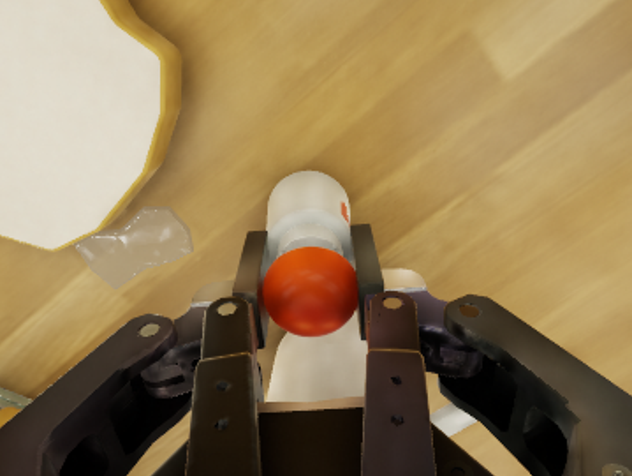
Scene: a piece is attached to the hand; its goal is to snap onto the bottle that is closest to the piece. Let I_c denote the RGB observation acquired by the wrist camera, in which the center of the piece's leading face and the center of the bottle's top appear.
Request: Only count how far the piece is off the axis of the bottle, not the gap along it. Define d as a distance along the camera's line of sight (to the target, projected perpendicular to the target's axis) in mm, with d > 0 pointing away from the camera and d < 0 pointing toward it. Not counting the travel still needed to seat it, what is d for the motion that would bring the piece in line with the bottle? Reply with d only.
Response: -3.3
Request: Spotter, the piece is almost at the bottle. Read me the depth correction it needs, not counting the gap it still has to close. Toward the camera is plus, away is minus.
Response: +3.3 mm
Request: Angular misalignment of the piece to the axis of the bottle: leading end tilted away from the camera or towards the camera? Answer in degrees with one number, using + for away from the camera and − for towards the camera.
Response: -2.9
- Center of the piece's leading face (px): x=311, y=286
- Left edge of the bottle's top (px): x=276, y=268
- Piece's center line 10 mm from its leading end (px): x=311, y=306
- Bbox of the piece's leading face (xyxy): [263, 245, 358, 324]
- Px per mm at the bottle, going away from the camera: 2.7
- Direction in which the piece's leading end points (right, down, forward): [-0.02, -0.46, 0.89]
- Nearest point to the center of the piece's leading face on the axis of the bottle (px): x=310, y=277
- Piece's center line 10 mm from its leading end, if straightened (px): x=311, y=304
